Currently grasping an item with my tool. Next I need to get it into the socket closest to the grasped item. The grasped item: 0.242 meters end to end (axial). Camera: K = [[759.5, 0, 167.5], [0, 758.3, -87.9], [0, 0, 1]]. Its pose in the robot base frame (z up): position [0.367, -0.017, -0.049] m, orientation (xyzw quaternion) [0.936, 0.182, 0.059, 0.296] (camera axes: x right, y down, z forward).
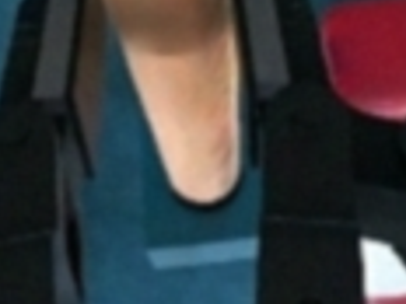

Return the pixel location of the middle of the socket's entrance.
(204, 172)

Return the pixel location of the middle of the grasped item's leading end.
(203, 165)

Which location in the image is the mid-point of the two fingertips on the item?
(164, 5)

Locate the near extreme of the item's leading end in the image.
(211, 201)

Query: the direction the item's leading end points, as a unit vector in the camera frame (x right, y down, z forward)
[0.09, 0.52, 0.85]

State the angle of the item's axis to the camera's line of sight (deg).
13.5

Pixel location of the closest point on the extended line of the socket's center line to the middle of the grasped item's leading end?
(201, 157)

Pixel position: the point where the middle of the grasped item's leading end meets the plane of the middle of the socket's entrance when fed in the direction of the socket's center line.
(206, 180)

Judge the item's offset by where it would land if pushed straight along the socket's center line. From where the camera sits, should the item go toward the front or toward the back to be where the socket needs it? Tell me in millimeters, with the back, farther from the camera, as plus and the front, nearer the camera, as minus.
+3.1 mm

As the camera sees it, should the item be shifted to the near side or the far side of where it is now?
the far side

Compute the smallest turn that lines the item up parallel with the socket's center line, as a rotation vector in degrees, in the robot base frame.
[-7, -4, 1]

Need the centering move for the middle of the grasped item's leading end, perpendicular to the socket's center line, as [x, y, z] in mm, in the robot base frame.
[-0.9, 0.4, -3.0]

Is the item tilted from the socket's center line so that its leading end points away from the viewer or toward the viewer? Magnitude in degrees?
7.8° away

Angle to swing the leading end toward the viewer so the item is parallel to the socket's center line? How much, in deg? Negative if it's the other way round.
7.8

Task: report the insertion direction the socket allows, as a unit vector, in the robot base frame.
[0.47, -0.84, -0.27]
